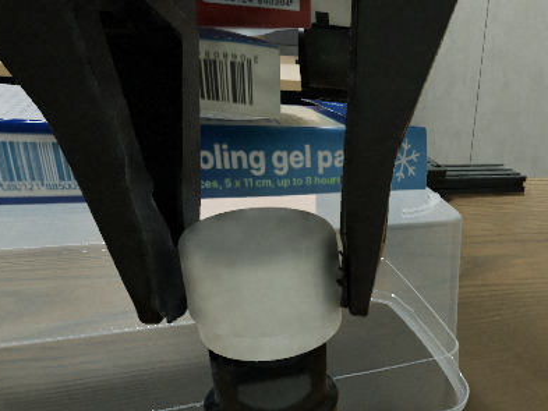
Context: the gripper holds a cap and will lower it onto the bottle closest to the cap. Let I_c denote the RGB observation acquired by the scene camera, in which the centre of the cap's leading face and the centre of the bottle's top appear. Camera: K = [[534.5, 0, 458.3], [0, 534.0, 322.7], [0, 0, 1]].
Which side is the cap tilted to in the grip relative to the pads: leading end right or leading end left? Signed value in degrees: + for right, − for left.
1
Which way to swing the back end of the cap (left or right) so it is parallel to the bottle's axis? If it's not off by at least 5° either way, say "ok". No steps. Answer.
ok
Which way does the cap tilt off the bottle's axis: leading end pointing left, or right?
Right
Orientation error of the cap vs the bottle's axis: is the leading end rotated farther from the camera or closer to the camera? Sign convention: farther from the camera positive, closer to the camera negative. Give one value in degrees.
1
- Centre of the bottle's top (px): (269, 340)
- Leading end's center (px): (273, 322)
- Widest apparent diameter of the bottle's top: 119 px
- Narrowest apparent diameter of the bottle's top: 58 px
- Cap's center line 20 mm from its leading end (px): (259, 236)
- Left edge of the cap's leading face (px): (200, 331)
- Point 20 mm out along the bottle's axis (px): (262, 254)
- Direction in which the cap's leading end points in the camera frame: [-0.05, 0.85, 0.52]
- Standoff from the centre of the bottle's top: 3.5 mm
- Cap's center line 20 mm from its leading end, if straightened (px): (266, 235)
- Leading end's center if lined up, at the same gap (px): (267, 326)
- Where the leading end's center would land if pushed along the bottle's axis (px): (274, 336)
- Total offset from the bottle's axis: 1.7 mm
